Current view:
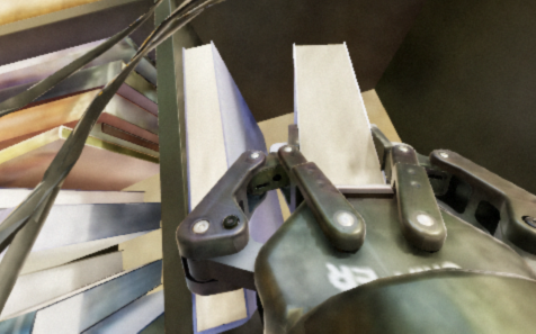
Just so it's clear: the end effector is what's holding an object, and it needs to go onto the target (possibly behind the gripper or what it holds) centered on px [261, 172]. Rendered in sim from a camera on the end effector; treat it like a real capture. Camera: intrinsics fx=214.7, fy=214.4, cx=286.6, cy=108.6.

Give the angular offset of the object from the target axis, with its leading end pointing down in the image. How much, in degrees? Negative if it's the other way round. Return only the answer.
-15

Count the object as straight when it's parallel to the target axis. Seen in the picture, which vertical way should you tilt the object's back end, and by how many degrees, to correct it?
Up, 15°

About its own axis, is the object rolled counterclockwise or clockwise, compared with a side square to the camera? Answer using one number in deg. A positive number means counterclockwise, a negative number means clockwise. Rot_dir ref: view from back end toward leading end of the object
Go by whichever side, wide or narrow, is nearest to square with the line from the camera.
-19

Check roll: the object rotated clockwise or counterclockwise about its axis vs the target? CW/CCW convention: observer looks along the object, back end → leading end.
Clockwise

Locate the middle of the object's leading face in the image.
(296, 180)

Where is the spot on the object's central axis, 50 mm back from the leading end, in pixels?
(340, 179)

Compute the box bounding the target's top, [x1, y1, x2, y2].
[210, 38, 291, 319]

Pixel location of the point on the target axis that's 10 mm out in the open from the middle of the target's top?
(268, 169)

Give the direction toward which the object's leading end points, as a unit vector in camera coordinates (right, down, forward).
[-1.00, 0.03, 0.02]

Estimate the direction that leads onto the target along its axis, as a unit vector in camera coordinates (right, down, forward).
[-0.96, 0.28, -0.04]

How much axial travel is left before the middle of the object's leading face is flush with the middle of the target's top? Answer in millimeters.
40 mm

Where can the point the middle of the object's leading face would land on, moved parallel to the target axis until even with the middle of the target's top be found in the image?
(263, 190)
